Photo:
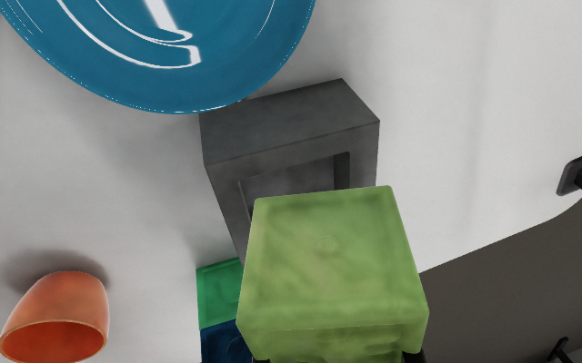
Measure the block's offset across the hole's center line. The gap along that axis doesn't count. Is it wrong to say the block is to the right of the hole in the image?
No
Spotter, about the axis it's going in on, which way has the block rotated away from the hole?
Counterclockwise
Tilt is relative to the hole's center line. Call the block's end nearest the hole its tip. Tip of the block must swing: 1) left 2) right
1
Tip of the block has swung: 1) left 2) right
2
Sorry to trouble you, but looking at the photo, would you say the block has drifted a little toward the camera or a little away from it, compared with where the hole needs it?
toward
